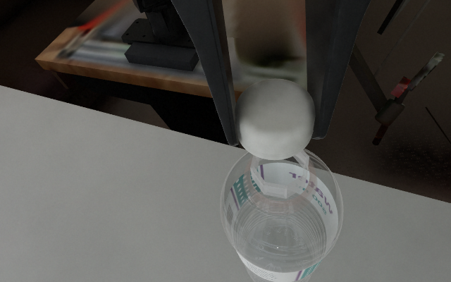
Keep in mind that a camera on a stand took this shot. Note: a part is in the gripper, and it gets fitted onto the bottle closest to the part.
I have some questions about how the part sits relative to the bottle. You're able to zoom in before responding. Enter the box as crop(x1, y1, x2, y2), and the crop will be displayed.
crop(200, 80, 340, 220)
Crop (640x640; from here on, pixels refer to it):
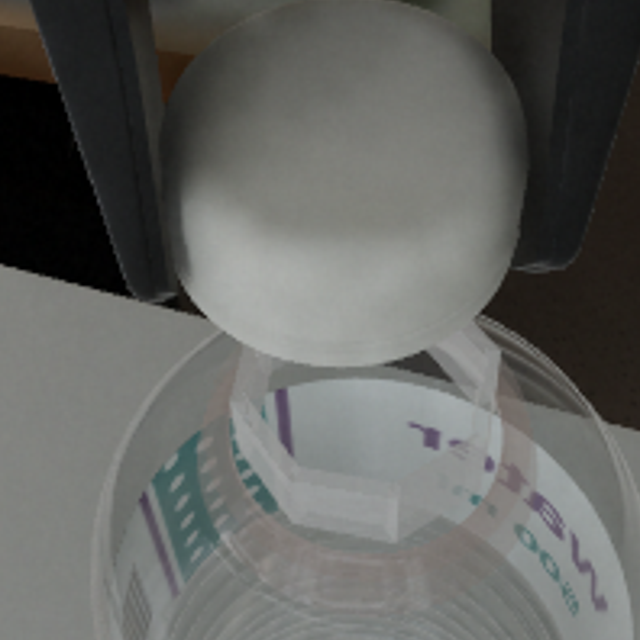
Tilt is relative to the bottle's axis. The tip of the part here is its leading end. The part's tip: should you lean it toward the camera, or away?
toward
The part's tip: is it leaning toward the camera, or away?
away
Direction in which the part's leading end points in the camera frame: [0.14, 0.52, 0.84]
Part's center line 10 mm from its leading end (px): [338, 140]
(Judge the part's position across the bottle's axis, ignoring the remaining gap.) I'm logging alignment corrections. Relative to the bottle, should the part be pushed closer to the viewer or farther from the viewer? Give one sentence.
It should be pushed closer to the viewer.
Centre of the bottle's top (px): [363, 375]
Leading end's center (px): [337, 214]
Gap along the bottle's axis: 11.7 mm
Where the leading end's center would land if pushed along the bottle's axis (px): [338, 291]
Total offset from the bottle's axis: 8.9 mm
